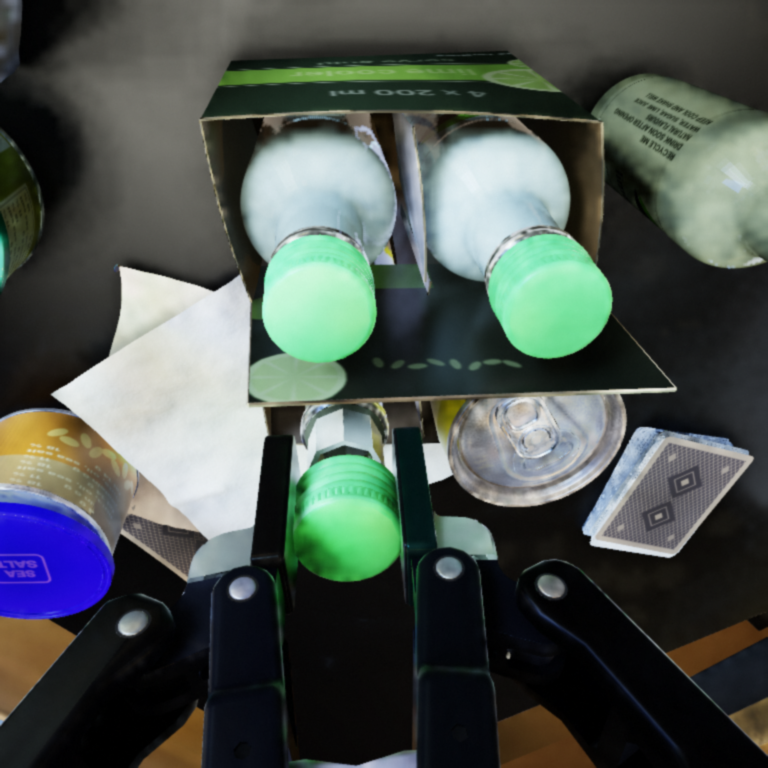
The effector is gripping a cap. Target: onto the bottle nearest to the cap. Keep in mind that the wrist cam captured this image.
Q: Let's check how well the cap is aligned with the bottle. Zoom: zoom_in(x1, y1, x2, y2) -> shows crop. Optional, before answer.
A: zoom_in(240, 400, 440, 600)
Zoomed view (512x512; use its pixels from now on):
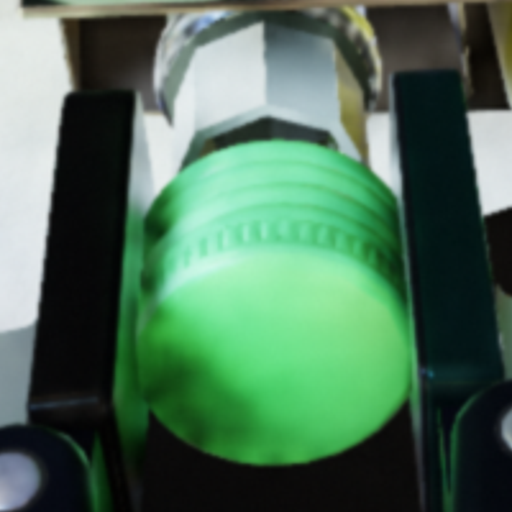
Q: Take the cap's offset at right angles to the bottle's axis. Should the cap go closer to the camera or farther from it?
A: Farther
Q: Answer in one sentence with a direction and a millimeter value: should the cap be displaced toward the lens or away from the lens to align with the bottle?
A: It should be displaced 4.1 mm away from the lens.
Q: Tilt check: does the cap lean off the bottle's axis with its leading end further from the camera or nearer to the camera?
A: further
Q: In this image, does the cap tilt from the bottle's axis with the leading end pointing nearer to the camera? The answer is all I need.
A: no
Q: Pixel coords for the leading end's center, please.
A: [275, 242]
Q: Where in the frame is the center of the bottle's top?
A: [271, 180]
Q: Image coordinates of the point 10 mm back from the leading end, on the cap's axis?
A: [276, 311]
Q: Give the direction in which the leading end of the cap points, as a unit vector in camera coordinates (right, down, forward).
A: [-0.06, -0.48, 0.88]
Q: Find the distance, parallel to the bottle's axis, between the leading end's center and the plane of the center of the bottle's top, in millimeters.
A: 13.3 mm
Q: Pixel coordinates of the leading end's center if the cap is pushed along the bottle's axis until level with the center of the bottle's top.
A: [271, 150]
